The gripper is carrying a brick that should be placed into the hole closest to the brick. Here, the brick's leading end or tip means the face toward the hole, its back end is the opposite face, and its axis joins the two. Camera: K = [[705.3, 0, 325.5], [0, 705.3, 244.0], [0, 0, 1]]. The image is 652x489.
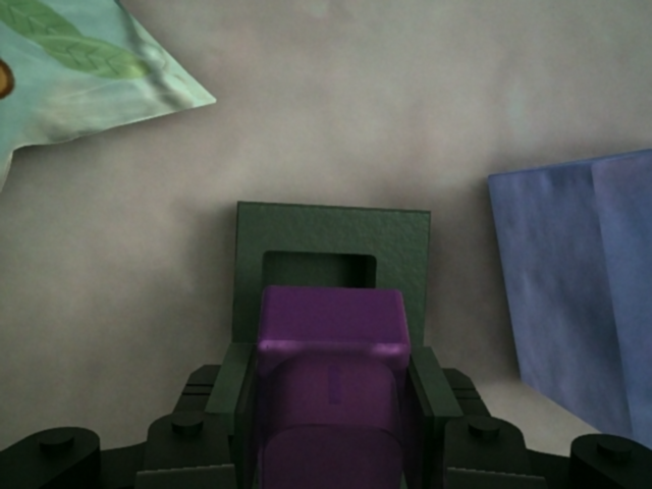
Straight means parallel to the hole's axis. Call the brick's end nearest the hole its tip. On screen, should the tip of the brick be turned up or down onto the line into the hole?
down
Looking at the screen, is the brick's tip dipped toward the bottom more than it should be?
No
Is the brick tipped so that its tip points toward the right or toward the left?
Its tip points toward the right.
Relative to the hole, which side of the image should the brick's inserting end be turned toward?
Left
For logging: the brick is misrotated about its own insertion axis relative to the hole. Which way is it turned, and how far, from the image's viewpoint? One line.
counterclockwise 2 degrees
